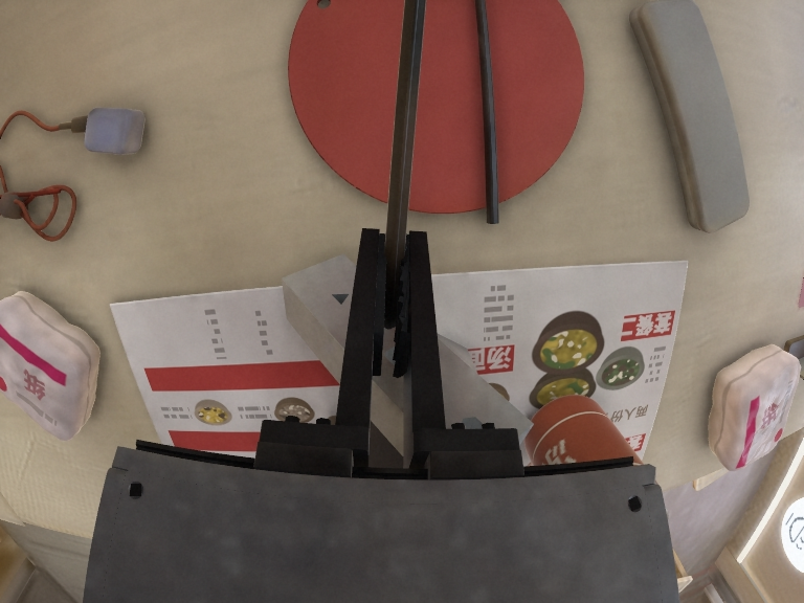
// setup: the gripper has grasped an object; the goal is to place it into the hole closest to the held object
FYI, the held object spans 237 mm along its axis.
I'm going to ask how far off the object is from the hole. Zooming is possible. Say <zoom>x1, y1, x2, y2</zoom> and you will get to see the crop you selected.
<zoom>300, 260, 450, 410</zoom>
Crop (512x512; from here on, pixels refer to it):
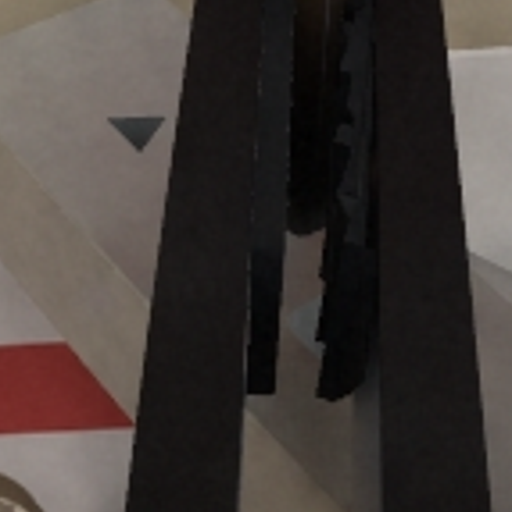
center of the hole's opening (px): [335, 326]
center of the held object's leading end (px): [303, 217]
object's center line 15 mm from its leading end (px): [311, 108]
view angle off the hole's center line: 40.6°
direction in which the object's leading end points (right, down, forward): [-0.08, 0.82, 0.56]
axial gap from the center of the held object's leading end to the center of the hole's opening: 14.8 mm
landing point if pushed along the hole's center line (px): [294, 302]
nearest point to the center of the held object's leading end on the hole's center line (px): [347, 241]
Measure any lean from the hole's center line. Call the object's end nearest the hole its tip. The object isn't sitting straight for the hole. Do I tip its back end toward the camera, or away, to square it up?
Toward
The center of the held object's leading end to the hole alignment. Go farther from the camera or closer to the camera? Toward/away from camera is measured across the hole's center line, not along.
closer
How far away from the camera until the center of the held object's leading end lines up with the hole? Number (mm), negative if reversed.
-3.1
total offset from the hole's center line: 6.1 mm
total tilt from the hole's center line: 7.6°
